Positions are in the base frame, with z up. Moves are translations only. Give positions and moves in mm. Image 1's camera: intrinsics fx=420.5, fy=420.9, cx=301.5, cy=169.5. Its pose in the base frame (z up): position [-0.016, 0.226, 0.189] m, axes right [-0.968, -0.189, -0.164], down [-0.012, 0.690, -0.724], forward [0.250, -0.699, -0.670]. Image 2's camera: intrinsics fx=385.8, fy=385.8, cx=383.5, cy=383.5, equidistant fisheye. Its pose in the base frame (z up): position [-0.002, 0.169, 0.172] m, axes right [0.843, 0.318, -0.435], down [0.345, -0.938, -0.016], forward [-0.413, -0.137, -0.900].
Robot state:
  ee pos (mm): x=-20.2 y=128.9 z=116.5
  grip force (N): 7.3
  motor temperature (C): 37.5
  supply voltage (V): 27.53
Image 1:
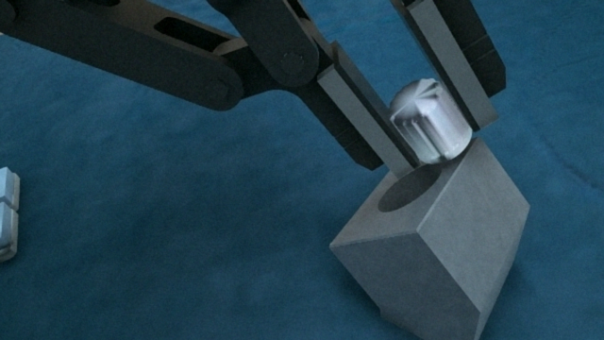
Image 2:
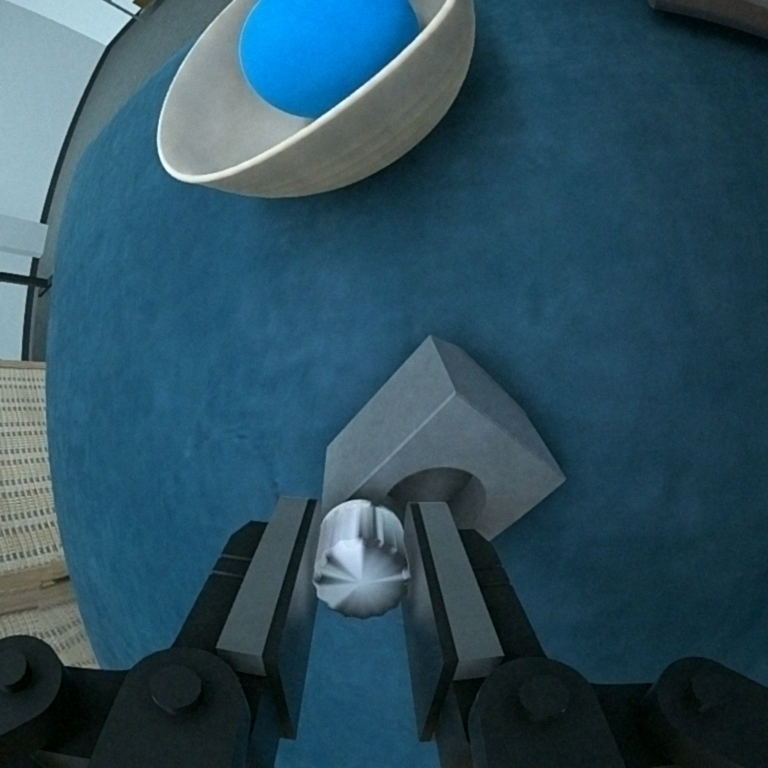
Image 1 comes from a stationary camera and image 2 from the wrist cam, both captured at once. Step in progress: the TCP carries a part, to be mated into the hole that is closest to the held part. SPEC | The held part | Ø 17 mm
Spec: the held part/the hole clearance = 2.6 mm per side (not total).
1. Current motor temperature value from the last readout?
37.5 C

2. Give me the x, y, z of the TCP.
x=-20.2 y=128.9 z=116.5

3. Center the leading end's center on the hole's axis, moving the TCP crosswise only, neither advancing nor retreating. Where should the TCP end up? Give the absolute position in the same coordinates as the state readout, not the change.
x=-8.0 y=136.4 z=110.2
